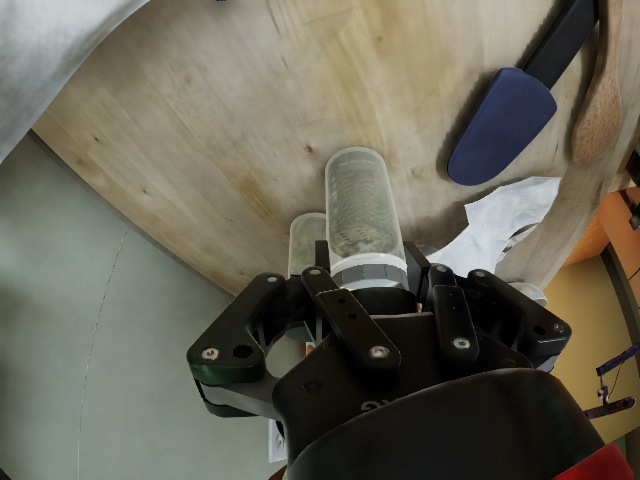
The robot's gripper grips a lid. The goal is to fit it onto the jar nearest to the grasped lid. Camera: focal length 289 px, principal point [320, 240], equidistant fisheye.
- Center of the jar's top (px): [369, 295]

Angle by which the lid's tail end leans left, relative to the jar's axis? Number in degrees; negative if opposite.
0
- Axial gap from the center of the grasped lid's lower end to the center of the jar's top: 8.2 mm
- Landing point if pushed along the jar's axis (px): [368, 293]
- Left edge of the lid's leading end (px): [323, 312]

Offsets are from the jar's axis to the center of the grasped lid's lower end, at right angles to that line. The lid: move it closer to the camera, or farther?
Farther
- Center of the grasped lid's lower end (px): [370, 307]

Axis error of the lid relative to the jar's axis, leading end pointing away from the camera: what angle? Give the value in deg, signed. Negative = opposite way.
1
